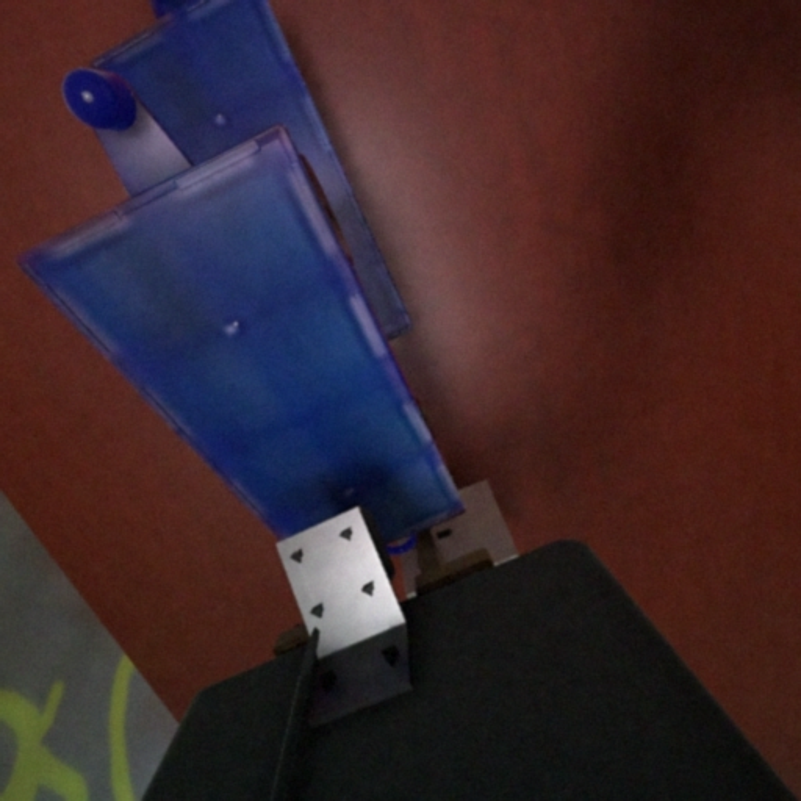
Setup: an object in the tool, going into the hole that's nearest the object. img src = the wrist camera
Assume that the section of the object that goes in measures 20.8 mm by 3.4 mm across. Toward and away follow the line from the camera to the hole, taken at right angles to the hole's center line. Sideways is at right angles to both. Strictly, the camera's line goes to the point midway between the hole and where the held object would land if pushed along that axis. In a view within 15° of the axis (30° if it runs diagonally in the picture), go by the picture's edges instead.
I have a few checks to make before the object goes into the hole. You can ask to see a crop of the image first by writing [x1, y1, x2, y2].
[300, 470, 530, 700]
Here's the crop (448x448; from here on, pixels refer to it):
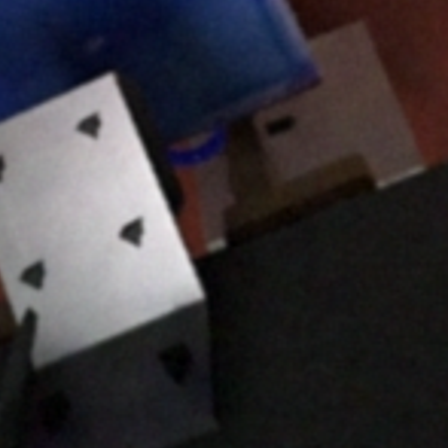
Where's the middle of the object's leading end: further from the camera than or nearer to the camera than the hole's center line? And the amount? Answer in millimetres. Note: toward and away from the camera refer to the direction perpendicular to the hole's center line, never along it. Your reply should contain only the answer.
nearer, 9.8 mm
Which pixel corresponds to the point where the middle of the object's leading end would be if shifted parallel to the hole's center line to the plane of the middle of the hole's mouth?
(225, 193)
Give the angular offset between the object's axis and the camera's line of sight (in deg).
39.1 deg
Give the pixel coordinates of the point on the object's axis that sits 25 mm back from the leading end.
(163, 100)
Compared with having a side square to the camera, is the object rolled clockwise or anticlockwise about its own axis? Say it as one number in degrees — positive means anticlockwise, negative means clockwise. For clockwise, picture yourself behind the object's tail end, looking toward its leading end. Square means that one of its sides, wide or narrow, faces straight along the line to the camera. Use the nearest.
-19.0
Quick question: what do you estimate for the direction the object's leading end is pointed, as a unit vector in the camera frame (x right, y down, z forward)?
[0.37, 0.75, 0.55]
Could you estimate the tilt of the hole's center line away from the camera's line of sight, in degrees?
36.9 deg
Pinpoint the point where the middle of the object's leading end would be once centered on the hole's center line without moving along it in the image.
(232, 100)
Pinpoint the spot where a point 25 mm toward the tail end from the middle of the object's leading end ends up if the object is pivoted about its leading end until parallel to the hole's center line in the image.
(163, 103)
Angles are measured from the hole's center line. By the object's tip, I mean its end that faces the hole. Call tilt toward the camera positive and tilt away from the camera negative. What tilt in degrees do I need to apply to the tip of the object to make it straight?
-1.6°
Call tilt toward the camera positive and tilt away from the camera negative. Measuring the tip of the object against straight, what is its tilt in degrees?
+1.6°
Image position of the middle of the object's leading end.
(202, 159)
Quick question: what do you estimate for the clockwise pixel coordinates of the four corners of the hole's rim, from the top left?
(216, 142), (288, 116), (291, 128), (218, 155)
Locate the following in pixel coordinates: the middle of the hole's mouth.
(253, 135)
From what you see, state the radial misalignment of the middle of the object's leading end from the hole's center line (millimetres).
17.5 mm
